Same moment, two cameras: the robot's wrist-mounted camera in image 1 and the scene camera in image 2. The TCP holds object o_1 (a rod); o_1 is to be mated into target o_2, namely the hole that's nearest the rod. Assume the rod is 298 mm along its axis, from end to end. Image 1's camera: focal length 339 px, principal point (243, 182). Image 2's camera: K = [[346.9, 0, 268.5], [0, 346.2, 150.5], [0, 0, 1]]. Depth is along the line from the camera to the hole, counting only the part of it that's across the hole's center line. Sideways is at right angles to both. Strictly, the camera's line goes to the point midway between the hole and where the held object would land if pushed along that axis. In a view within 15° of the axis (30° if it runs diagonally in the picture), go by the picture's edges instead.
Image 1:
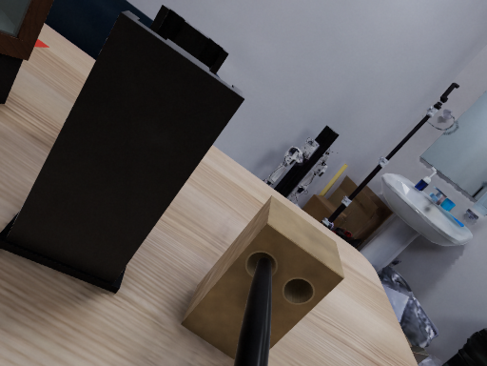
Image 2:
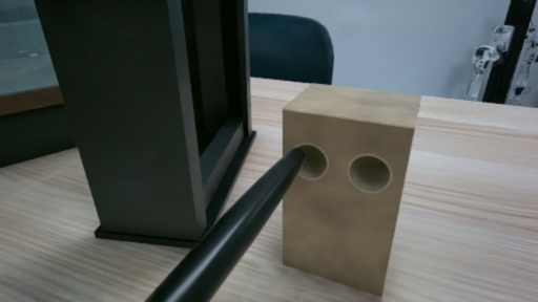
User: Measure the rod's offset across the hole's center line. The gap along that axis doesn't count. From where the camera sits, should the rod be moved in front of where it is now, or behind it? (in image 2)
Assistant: behind

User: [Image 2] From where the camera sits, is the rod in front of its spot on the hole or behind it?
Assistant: in front

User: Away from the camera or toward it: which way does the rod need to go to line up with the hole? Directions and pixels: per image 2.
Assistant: away

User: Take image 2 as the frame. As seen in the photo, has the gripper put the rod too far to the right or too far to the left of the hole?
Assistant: It has put it too far to the left.

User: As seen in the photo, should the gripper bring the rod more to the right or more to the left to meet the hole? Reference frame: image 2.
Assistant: It should bring it more to the right.
